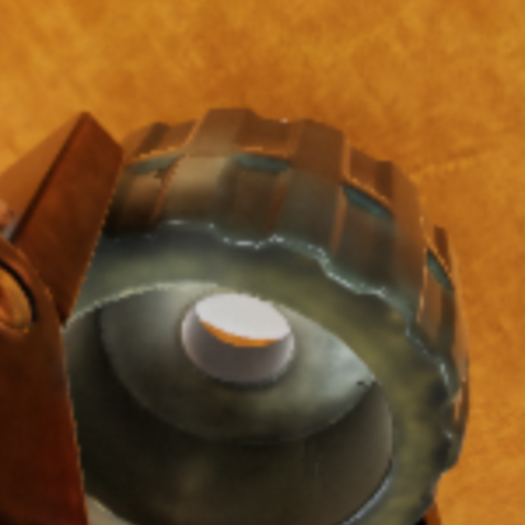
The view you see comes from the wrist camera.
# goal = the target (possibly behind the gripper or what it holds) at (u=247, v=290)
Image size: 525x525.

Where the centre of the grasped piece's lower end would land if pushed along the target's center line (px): (249, 292)
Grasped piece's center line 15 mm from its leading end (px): (230, 363)
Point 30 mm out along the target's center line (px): (202, 431)
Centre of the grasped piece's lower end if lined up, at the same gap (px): (244, 299)
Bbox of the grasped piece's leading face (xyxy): [48, 104, 459, 451]
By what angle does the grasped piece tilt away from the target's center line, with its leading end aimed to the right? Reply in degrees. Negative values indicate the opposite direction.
-0.8
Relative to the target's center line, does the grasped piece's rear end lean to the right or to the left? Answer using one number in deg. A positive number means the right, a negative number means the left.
0.8
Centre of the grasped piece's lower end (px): (247, 301)
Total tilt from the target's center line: 3.2 degrees
